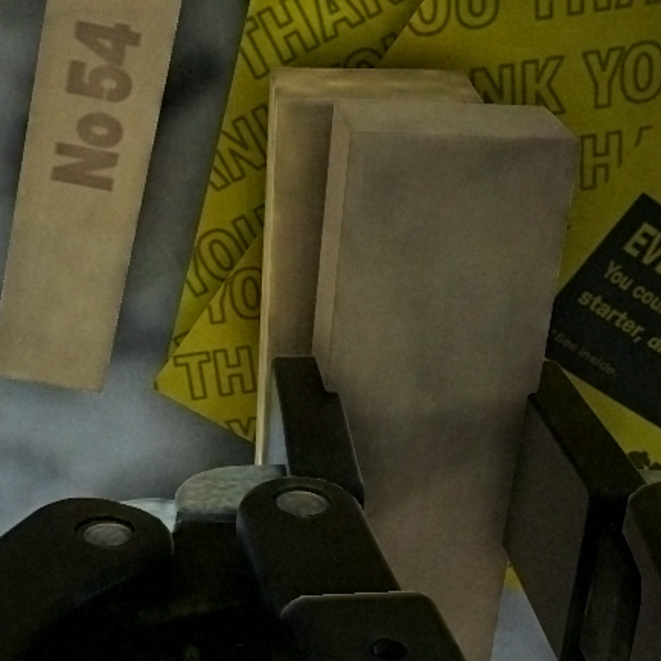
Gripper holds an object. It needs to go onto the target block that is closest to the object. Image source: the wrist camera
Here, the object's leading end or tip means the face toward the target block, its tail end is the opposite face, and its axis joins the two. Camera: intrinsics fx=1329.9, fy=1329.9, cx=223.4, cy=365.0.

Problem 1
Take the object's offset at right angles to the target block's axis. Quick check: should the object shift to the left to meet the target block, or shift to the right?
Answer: It should shift to the left.

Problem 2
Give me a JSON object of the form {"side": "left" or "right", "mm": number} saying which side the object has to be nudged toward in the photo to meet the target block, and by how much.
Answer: {"side": "left", "mm": 5.1}

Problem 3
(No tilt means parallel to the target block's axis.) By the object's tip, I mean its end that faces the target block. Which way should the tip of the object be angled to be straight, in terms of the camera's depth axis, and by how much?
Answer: Toward the camera, 2°

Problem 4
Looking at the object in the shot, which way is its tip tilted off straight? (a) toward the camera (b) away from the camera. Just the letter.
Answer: b

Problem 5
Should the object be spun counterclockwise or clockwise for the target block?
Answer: Counterclockwise

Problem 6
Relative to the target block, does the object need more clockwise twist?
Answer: No.
